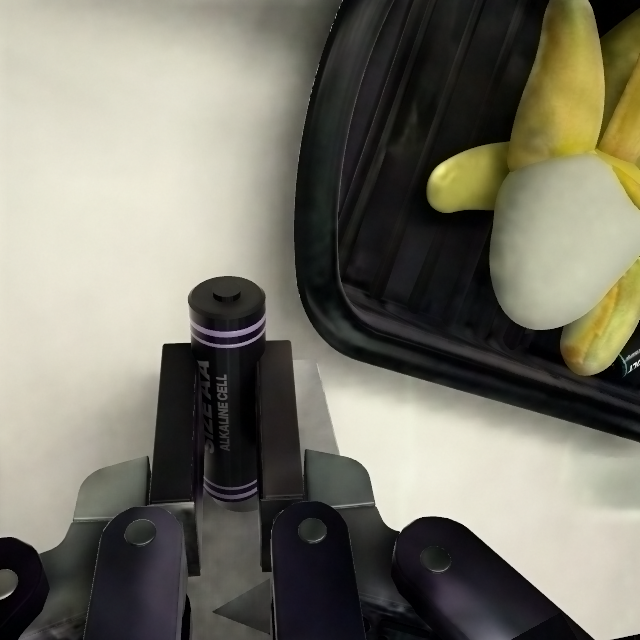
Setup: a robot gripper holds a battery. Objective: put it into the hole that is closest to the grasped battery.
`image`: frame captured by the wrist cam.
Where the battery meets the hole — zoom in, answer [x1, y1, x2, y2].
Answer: [100, 270, 390, 560]
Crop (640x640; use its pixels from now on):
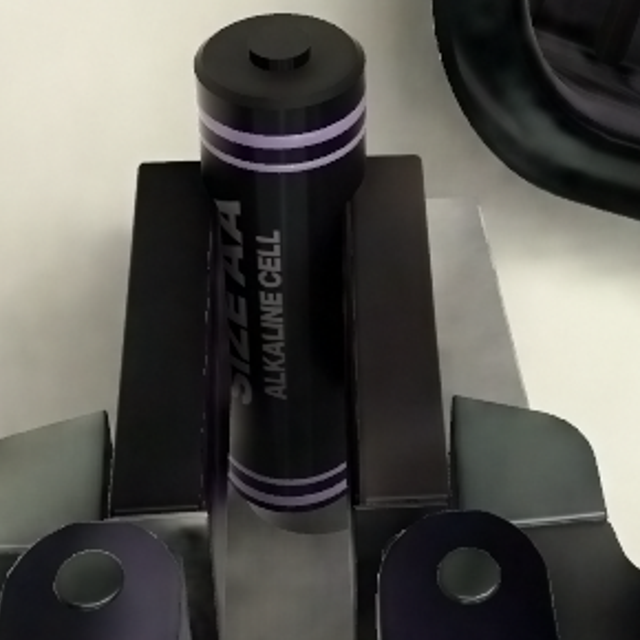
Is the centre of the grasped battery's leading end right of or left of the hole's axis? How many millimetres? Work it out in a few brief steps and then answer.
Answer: Leading end at (296, 461), hole at (318, 480)
Gap along the axis ≈ 2.6 mm
Pushed straight in, it lands at (296, 480)
Its miss has a component of 22.2 px left
Scale that way ≈ 9.9 px/mm
Offset = 22.2 / 9.9 = 2.2 mm
=> Left, 2.2 mm
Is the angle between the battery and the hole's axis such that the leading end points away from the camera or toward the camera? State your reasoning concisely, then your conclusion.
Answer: If it were straight, the battery would be seen about 48° from end-on
It's seen about 42° from end-on
Its back end leans 48 - 42 = 6° toward the camera, so its leading end points away from the camera
=> Away
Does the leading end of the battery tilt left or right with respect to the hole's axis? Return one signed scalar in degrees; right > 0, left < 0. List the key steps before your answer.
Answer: Leading end at (296, 461)
50 mm back along its center line: (277, 46)
If it were straight, that would be at (282, 16)
The difference has a component of 4.7 px left
At about 12.03 px/mm, that's 4.7 / 12.03 = 0.4 mm
Its back end leans asin(0.4 / 50) = 0° that way
=> 0
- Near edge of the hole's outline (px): (320, 534)
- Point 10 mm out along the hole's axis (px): (317, 404)
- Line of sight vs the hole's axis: 47°
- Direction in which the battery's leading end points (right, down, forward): [-0.04, 0.81, 0.58]
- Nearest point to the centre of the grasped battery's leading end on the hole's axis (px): (318, 461)
